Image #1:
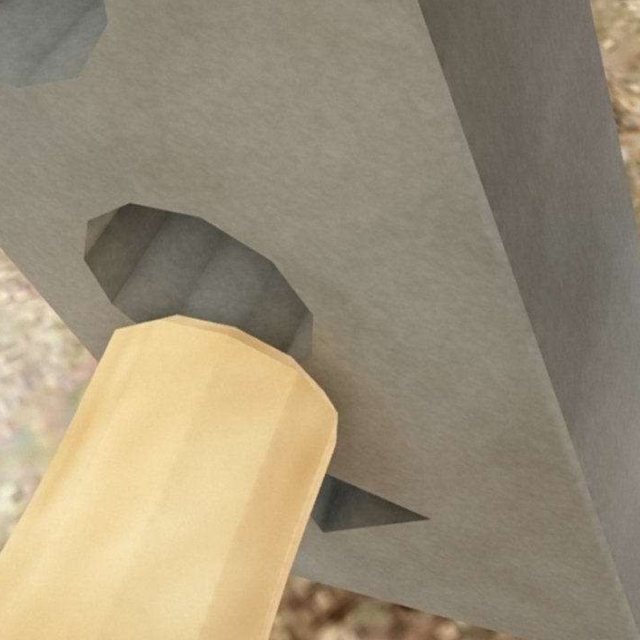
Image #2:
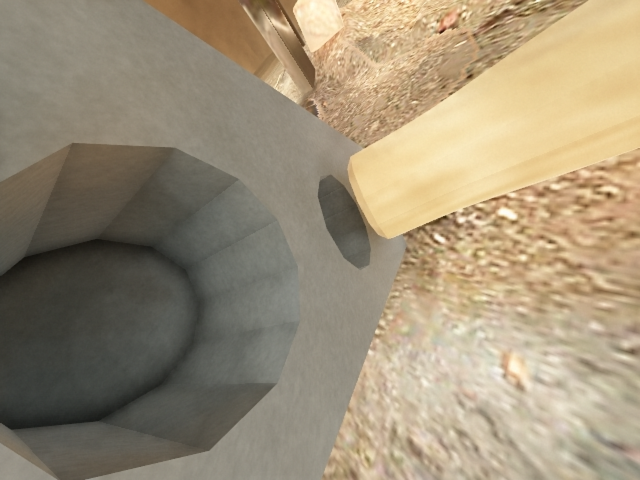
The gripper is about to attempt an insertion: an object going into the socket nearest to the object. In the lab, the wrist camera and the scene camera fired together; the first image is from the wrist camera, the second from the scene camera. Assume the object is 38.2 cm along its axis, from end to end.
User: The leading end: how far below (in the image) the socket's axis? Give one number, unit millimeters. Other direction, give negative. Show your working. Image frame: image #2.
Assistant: Leading end at [366, 201], socket at [347, 220]
Gap along the axis ≈ 6.1 mm
Pushed straight in, it lands at [351, 208]
Its miss has a component of 10.0 px toward the top of the picture
Scale that way ≈ 2.77 px/mm
Offset = 10.0 / 2.77 = 3.6 mm
So: -3.6
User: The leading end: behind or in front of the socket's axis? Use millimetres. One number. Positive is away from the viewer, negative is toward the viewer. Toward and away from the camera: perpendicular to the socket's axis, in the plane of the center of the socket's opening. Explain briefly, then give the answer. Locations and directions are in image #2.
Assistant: Image #2: leading end at [366, 201], socket at [347, 220]
Image #1: leading end at [228, 375], socket at [195, 297]
Let g be the gap along the axis, d the offset away from image #2's camera, and s the offset downward in image #2
s ≈ -3.6 mm
In image #2 it looks 8.8 mm out along the axis: 0.94 g + 0.34 d + 0.01 s = 8.8
In image #1 it looks 9.2 mm across the axis (right is positive): 0.75 d - 0.66 s = 9.2
Solving: g = 6.1 mm, d = 9.1 mm
So: 9.1
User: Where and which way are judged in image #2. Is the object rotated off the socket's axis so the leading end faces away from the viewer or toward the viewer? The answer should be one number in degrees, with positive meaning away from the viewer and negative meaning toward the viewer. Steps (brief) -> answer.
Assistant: If it were straight, the object would be seen about 76° from end-on
It's seen about 80° from end-on
Its back end leans 80 - 76 = 4° away from the viewer, so its leading end points toward the viewer
So: -4
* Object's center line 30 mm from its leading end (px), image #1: [135, 596]
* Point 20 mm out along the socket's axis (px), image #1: [123, 420]
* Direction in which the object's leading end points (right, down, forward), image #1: [0.36, -0.77, 0.53]
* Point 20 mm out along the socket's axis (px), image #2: [406, 194]
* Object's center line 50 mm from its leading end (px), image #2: [538, 115]
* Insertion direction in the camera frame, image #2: [-0.81, 0.34, 0.49]
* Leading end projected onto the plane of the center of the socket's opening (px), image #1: [246, 340]
